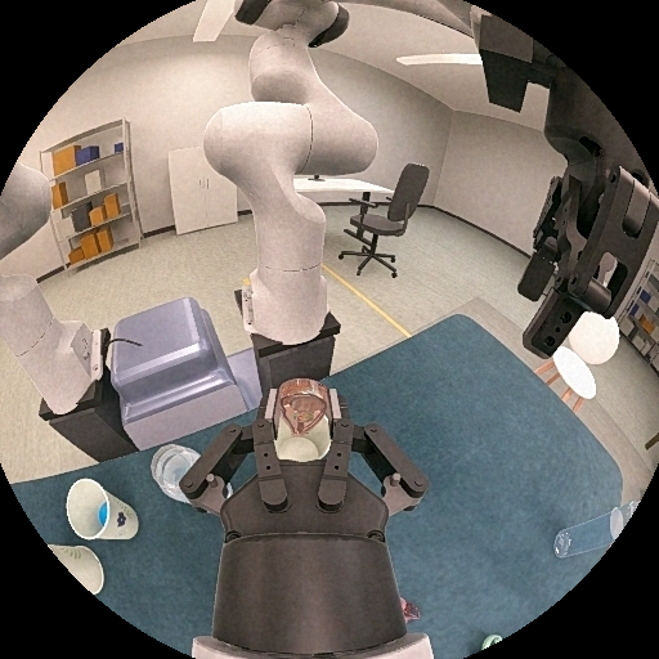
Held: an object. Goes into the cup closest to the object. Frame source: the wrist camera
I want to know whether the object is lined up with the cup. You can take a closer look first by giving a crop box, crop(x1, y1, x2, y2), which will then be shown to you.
crop(240, 370, 370, 500)
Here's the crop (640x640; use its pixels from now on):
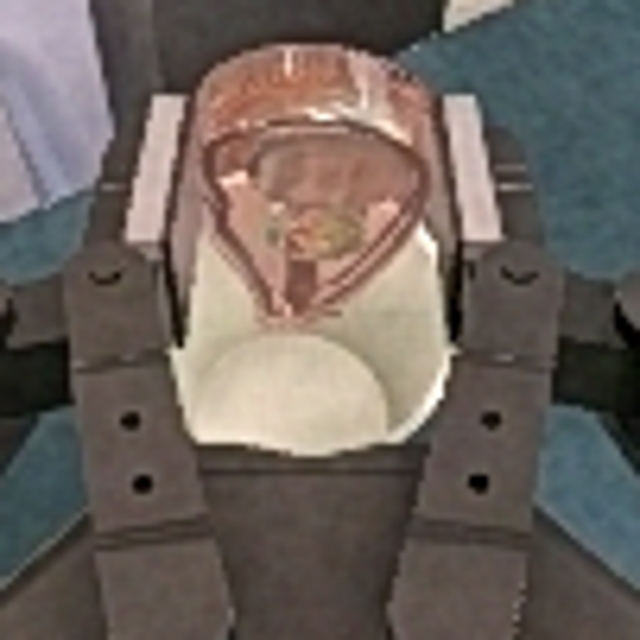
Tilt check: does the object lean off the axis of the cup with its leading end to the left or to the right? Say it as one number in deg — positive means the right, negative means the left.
-3
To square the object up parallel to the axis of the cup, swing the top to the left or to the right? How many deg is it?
Left, 3°
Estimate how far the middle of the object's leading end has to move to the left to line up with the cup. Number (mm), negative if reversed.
-1
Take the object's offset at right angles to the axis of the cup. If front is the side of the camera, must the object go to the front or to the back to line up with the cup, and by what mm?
To the back, 5 mm.
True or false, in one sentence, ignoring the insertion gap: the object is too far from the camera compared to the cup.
False, it is not too far from the camera.
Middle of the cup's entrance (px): (288, 313)
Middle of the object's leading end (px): (283, 308)
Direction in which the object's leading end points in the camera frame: [-0.16, 0.73, 0.66]
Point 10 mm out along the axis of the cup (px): (288, 295)
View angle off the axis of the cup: 24°
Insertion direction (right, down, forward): [-0.10, 0.74, 0.66]
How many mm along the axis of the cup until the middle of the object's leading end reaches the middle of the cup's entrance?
Can't tell exactly at this size: probably 4 to 32 mm. A closer look would settle it.
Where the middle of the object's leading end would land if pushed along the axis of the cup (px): (284, 335)
